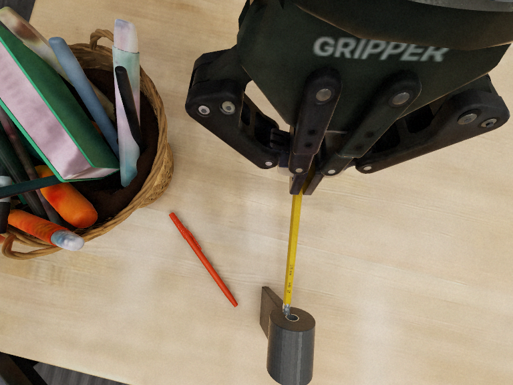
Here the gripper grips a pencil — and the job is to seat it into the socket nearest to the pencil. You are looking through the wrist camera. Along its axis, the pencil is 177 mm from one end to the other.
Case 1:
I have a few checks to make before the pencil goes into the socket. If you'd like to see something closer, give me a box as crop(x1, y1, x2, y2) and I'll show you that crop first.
crop(250, 270, 350, 370)
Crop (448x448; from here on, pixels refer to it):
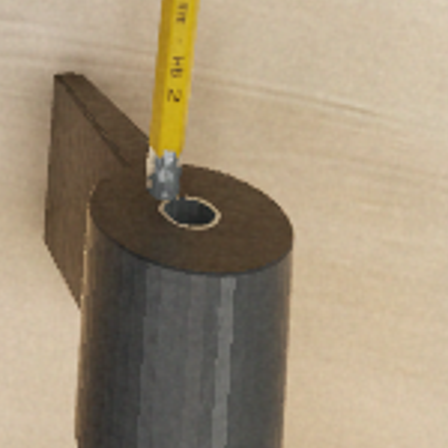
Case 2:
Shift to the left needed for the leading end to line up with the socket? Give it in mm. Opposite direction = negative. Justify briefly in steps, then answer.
Leading end at (162, 186), socket at (189, 211)
Gap along the axis ≈ 4.7 mm
Pushed straight in, it lands at (161, 207)
Its miss has a component of 28.3 px to the left
Scale that way ≈ 4.53 px/mm
Offset = 28.3 / 4.53 = 6.2 mm
Answer: -6.2
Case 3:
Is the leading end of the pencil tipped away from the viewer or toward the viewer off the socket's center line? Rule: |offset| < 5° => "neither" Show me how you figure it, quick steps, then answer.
If it were straight, the pencil would be seen about 64° from end-on
It's seen about 43° from end-on
Its rear end leans 64 - 43 = 21° toward the viewer, so its leading end points away from the viewer
Answer: Away
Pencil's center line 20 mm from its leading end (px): (169, 116)
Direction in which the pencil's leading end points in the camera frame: [-0.03, 0.95, 0.32]
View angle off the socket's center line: 63°
